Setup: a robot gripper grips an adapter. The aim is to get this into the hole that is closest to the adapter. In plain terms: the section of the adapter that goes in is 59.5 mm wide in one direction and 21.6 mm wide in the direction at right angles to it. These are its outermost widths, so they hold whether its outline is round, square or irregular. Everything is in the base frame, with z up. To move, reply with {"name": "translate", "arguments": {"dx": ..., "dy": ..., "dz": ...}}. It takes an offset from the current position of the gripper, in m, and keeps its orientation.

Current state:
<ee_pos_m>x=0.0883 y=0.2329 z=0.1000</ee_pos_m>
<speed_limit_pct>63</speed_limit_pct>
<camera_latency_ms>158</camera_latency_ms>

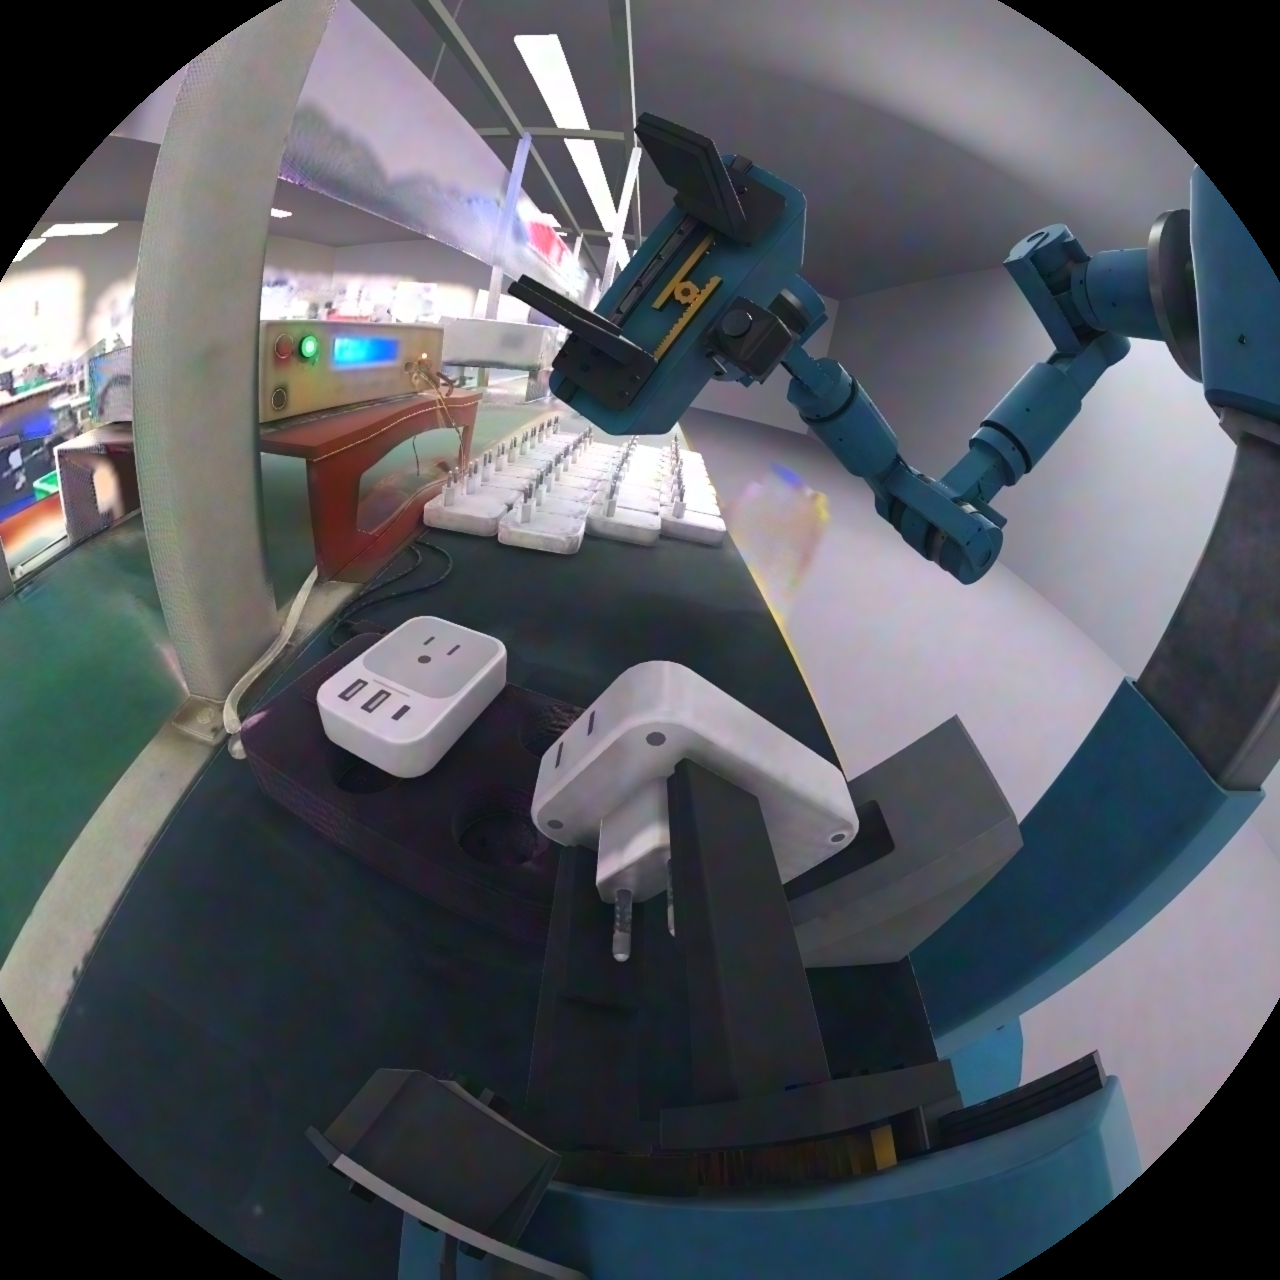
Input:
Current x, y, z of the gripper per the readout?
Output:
x=0.0883 y=0.2329 z=0.1000
